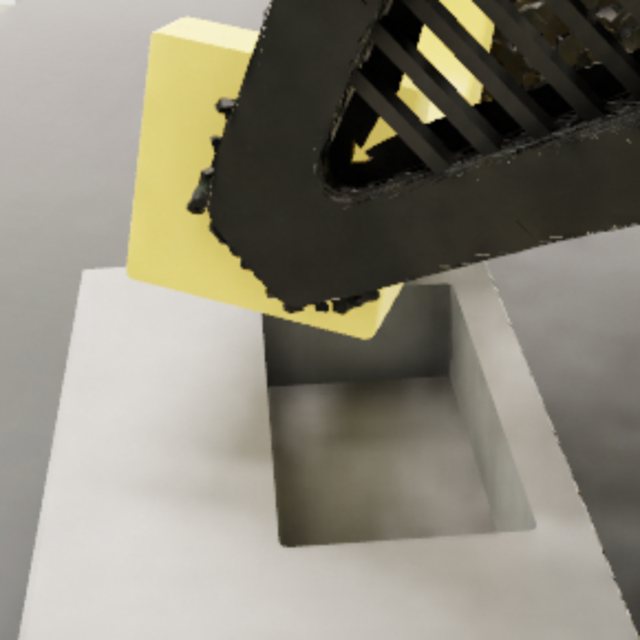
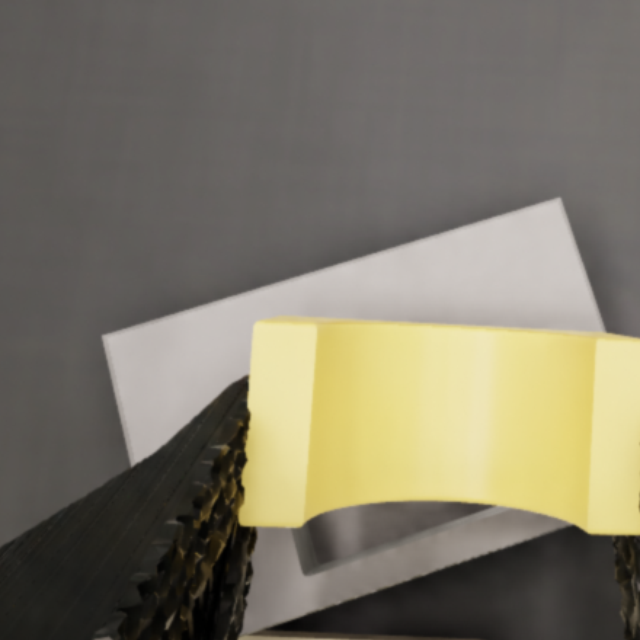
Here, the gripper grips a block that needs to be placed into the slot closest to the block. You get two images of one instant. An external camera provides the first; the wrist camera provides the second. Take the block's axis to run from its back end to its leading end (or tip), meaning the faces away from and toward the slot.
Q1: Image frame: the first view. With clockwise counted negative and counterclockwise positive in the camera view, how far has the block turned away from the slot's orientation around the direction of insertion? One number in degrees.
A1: -20°
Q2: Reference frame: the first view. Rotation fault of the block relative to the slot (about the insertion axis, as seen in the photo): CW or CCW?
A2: CW
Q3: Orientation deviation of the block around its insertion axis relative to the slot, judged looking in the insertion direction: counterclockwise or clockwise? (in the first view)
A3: clockwise
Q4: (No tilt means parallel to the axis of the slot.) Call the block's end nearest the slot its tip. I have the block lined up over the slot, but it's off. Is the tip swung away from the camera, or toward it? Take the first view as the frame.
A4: Toward the camera.
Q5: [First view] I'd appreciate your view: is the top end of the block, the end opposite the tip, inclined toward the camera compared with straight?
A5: No
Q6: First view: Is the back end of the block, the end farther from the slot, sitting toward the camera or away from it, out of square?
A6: Away from it
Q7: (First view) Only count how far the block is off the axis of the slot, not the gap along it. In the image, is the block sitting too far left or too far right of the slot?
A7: Left
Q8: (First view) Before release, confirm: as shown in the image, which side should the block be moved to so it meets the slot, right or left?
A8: Right
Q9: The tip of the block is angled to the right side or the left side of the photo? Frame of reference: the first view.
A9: It is angled to the left side.
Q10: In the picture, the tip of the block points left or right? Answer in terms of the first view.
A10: left
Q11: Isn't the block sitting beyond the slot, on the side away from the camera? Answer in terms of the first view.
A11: Yes
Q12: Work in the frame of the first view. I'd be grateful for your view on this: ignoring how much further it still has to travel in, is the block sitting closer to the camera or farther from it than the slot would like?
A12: farther
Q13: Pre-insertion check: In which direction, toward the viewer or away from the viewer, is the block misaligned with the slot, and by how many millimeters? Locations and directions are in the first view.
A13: Away from the viewer, 4.6 mm
